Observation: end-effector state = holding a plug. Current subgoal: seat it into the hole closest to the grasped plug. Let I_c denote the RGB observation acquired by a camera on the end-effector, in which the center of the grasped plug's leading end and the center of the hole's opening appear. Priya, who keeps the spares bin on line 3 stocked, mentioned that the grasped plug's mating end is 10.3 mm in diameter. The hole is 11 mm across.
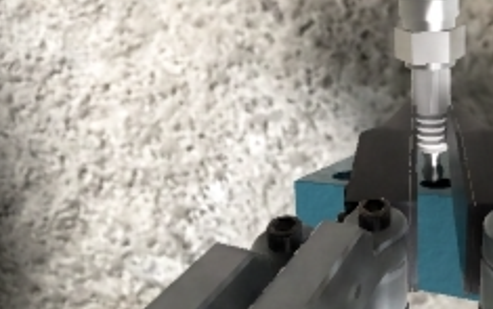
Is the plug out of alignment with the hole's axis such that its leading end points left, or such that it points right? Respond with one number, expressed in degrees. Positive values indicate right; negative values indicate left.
0

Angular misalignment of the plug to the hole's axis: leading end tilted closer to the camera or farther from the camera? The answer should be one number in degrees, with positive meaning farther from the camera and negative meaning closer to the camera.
13

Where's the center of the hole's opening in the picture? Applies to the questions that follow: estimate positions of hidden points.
(438, 183)

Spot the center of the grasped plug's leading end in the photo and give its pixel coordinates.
(433, 176)

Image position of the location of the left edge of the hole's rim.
(419, 183)

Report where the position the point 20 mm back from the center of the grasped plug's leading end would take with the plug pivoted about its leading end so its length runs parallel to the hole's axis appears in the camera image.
(431, 108)

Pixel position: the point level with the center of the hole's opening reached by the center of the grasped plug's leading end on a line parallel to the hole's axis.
(433, 183)
